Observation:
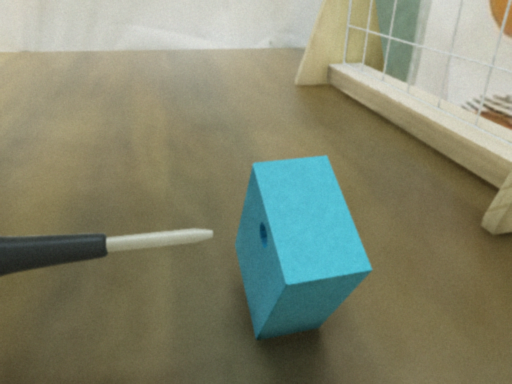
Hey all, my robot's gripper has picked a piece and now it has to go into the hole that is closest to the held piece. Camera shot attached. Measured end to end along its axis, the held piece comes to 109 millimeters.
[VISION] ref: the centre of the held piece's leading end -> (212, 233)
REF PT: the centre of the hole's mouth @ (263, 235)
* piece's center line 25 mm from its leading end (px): (136, 241)
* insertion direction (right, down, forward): [0.96, -0.11, 0.24]
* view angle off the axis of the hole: 76°
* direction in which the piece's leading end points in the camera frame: [0.98, -0.09, 0.16]
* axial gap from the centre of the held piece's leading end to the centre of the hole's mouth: 16.9 mm
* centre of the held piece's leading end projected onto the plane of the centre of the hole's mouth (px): (261, 226)
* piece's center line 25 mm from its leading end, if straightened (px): (136, 244)
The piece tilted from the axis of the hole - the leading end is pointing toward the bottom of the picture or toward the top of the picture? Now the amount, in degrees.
down, 2°
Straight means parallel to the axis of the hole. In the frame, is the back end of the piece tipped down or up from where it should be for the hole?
up
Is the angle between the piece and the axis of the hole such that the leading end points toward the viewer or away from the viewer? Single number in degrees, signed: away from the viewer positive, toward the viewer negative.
-5
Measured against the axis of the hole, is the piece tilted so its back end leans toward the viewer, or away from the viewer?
away
